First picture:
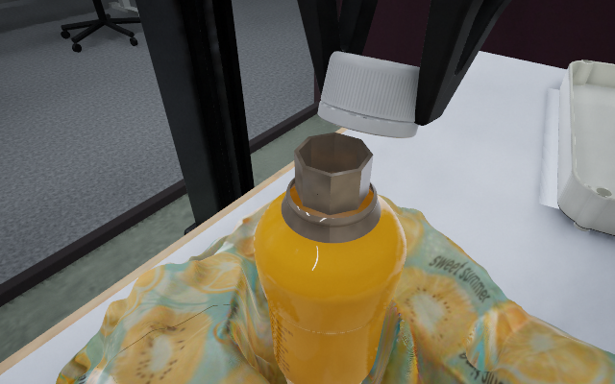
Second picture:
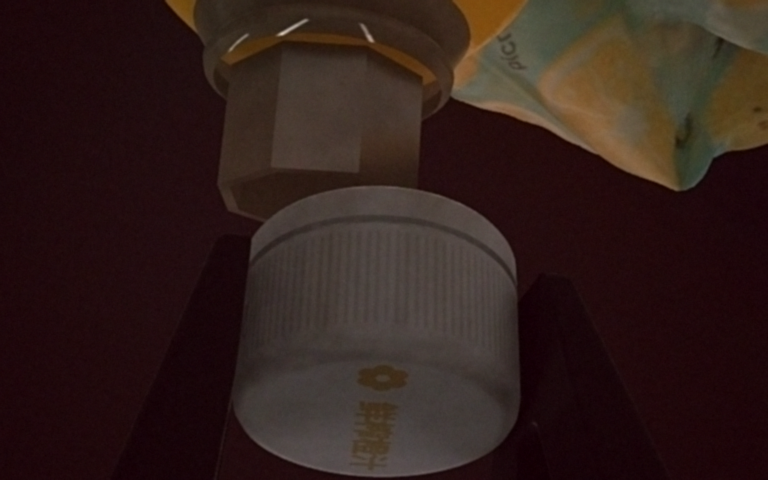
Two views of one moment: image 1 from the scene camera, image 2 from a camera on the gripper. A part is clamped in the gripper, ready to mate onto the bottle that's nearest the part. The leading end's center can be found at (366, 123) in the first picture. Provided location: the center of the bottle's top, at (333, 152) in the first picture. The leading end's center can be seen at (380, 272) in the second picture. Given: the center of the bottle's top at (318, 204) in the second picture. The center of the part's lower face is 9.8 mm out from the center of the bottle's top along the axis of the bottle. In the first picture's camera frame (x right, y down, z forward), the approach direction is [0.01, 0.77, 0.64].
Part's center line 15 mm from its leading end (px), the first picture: (377, 74)
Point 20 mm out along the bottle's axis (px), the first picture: (336, 95)
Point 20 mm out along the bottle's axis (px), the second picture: (305, 362)
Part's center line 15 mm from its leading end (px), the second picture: (376, 387)
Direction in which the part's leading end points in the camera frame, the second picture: [0.02, -0.79, 0.61]
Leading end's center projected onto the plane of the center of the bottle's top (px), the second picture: (385, 192)
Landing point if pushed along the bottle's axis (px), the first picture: (363, 150)
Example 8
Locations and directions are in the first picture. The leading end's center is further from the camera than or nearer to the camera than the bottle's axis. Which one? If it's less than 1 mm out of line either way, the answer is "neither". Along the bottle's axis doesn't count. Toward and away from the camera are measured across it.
Further
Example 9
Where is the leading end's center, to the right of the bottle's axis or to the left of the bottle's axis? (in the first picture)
Right
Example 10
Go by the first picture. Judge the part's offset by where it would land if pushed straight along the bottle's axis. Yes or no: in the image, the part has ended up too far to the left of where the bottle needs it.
No
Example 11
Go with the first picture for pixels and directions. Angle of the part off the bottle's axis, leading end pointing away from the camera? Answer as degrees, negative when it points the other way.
-19
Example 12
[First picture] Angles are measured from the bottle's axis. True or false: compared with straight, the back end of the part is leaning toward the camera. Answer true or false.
false
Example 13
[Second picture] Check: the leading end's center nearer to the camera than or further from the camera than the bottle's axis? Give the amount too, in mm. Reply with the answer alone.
Nearer, 6.1 mm
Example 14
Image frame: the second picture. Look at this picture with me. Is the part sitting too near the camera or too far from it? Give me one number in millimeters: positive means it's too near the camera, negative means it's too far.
+6.1 mm
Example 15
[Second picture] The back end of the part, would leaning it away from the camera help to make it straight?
Yes
